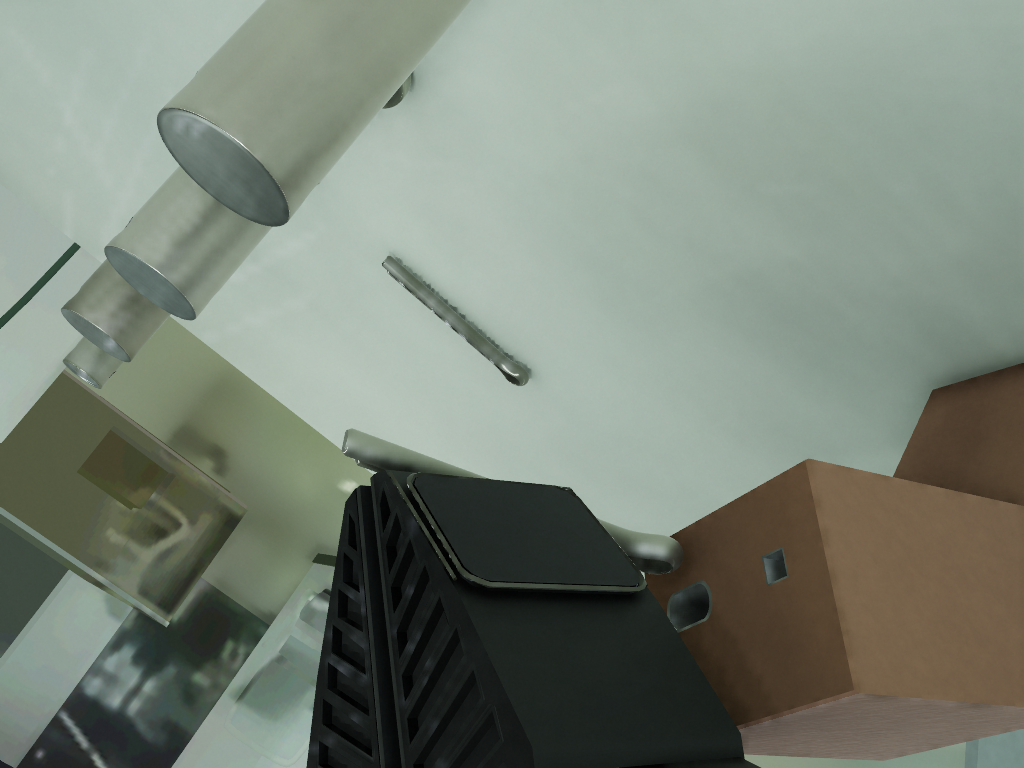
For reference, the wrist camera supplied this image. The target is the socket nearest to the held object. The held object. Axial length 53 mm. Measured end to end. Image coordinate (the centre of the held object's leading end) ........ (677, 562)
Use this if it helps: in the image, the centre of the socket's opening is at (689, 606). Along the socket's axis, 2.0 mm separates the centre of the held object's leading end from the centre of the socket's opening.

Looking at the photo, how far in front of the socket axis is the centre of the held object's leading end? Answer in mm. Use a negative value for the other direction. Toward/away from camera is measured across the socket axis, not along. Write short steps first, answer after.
Leading end at (677, 562), socket at (689, 606)
Gap along the axis ≈ 2.0 mm
Pushed straight in, it lands at (688, 564)
Its miss has a component of 5.2 px away from the viewer
Scale that way ≈ 4.32 px/mm
Offset = 5.2 / 4.32 = 1.2 mm
Final answer: -1.2

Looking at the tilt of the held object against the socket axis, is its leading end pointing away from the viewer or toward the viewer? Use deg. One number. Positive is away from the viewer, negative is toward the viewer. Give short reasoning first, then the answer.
If it were straight, the held object would be seen about 53° from end-on
It's seen about 54° from end-on
Its rear end leans 54 - 53 = 1° away from the viewer, so its leading end points toward the viewer
Final answer: -1

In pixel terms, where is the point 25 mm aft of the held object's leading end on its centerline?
(532, 510)
